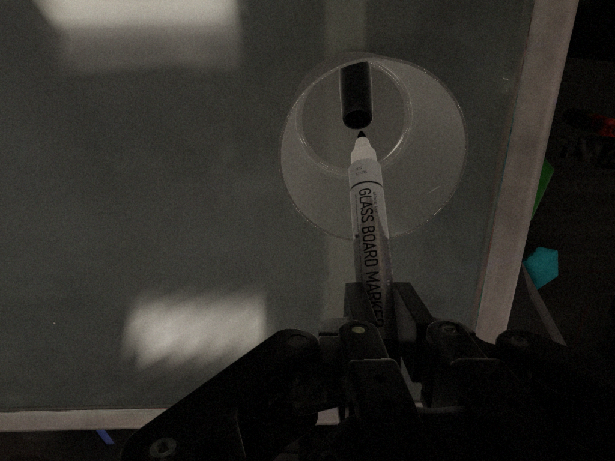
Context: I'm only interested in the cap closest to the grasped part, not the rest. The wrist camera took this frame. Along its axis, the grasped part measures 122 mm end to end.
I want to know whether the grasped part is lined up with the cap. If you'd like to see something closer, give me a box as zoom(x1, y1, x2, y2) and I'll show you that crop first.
zoom(320, 80, 420, 180)
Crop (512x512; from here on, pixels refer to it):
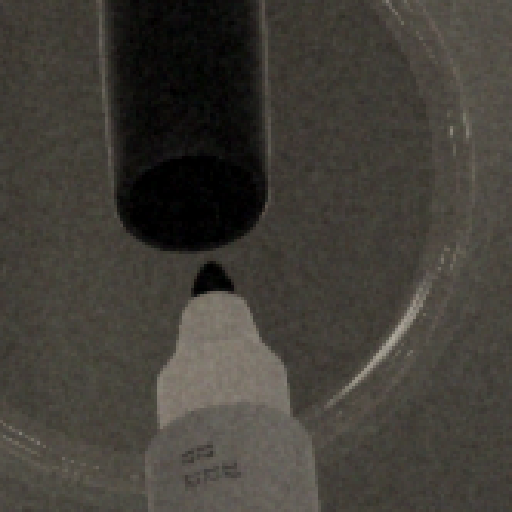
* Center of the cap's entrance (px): (192, 202)
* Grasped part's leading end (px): (210, 264)
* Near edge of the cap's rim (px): (189, 155)
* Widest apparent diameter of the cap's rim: 132 px
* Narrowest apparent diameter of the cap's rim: 91 px
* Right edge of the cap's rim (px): (258, 196)
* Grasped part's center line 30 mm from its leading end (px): (232, 504)
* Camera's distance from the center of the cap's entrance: 22.9 cm
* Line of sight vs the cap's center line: 47 deg
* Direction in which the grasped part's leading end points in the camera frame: [0.00, -0.87, 0.50]
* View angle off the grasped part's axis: 47 deg

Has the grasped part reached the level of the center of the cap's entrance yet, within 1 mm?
No
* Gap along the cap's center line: 9.1 mm
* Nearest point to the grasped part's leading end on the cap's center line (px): (196, 270)
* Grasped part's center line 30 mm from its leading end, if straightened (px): (226, 509)
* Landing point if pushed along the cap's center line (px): (206, 196)

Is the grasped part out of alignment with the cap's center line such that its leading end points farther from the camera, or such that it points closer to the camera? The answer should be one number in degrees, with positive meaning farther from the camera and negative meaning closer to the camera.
1

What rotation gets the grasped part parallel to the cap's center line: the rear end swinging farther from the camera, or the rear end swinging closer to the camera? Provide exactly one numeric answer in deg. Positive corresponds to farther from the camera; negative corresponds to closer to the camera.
1

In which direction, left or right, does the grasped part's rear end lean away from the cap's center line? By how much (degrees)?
Right, 1 deg

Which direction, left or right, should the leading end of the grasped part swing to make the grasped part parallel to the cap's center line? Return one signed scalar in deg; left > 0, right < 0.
-1

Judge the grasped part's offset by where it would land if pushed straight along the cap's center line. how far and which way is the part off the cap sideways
1.5 mm right

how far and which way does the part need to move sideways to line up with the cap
1.5 mm left
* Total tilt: 2 deg
